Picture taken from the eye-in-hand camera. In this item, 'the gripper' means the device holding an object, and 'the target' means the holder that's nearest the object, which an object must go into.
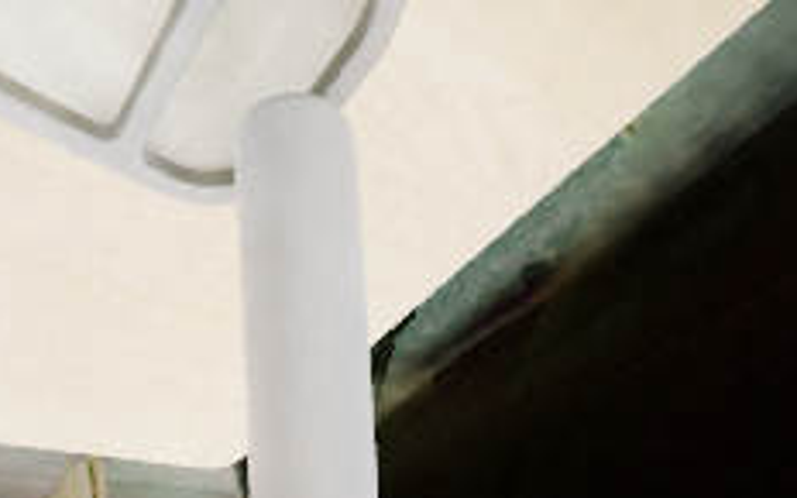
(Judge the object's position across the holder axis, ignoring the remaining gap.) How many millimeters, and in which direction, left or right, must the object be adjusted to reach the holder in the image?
2.4 mm, left

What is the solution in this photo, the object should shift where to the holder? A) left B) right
A

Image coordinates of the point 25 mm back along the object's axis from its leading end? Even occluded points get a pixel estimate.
(301,255)

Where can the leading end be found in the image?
(295,139)

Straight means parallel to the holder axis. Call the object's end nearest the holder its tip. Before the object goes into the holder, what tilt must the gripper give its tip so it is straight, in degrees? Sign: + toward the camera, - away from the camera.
-9°

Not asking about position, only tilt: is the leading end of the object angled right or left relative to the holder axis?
right

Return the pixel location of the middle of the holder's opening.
(265,72)

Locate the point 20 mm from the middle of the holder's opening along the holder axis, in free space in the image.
(283,142)

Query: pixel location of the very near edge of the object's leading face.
(280,89)

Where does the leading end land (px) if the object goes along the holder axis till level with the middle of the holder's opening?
(275,66)

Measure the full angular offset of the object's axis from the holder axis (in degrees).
14°
